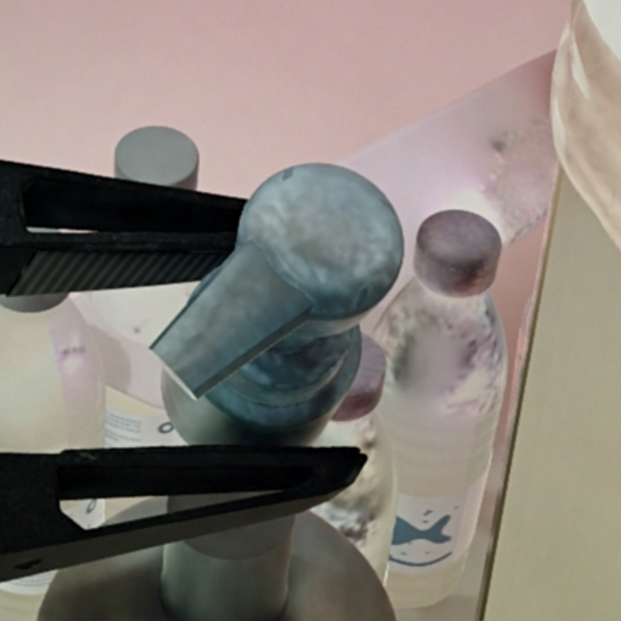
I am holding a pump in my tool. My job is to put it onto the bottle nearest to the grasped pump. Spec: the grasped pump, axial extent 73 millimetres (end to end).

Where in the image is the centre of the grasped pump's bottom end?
[246, 388]
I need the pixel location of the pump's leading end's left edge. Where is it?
[160, 376]
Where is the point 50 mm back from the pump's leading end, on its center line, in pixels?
[299, 284]
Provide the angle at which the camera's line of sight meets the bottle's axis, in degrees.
37 deg
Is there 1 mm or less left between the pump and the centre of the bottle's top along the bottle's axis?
no
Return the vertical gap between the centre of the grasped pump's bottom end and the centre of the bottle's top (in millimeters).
39 mm
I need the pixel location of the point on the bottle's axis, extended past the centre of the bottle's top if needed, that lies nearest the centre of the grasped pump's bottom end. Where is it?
[244, 372]
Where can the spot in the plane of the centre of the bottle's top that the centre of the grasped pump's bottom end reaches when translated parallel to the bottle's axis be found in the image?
[234, 522]
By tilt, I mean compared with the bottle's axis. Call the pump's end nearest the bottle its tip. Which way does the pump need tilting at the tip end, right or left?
Right
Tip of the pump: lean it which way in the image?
Right
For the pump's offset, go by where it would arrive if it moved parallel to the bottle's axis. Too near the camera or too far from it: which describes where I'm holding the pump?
Too near the camera.
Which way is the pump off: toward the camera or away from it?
Toward the camera, 3 mm.
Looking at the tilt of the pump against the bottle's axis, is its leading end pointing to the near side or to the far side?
far side
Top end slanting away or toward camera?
toward
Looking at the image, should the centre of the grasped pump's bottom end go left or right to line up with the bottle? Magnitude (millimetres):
left, 1 mm
